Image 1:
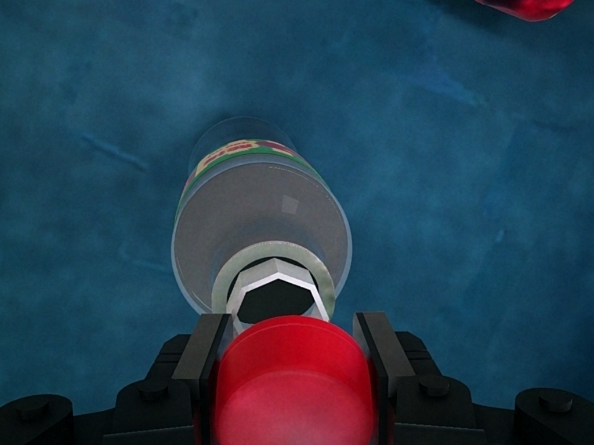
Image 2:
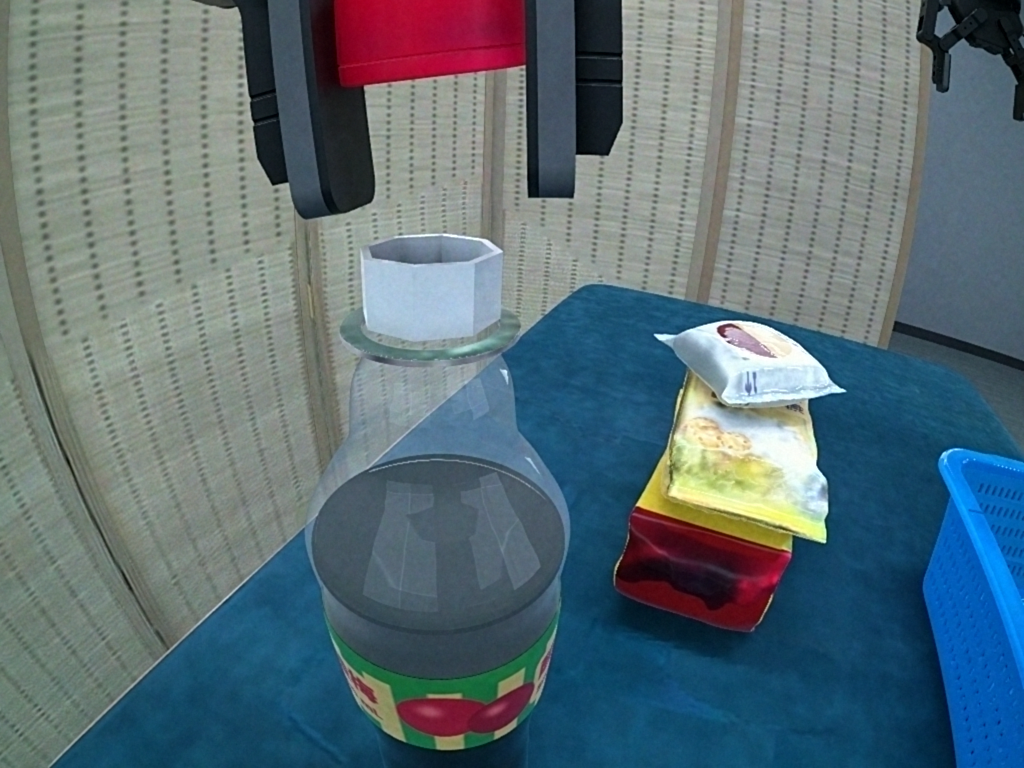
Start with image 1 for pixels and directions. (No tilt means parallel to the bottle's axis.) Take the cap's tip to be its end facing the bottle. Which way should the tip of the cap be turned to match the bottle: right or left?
Left
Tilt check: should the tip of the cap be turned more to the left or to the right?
left
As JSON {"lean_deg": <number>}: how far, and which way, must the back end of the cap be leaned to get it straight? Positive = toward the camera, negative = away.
{"lean_deg": 9}
